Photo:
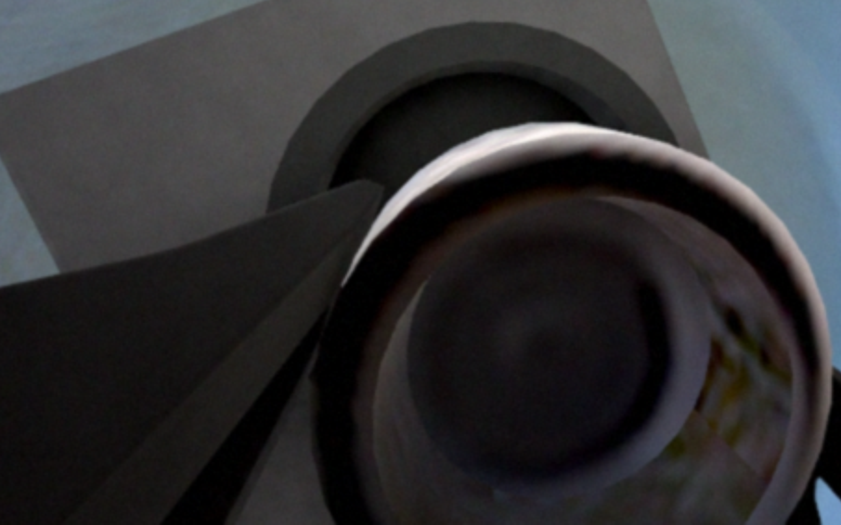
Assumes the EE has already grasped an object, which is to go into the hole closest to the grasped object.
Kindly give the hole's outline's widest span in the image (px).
363 px
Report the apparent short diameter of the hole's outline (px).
348 px
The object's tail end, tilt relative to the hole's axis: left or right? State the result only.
Left
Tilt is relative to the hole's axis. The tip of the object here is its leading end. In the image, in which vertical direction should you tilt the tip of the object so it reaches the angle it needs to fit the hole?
Down
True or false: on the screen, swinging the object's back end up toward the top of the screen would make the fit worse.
False
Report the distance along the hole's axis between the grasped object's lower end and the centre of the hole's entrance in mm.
Hard to tell from nearly end-on: probably 8 to 19 mm. A look from the side would settle it.
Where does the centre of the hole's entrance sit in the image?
[497, 239]
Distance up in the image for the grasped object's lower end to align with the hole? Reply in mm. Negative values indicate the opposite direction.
+10
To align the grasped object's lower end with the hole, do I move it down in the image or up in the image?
Up
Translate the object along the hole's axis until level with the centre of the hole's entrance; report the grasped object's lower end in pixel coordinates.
[532, 299]
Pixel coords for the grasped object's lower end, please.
[553, 327]
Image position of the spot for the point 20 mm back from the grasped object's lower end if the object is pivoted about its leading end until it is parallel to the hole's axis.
[601, 388]
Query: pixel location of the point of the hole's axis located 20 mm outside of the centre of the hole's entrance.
[520, 264]
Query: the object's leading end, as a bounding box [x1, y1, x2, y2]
[340, 122, 744, 522]
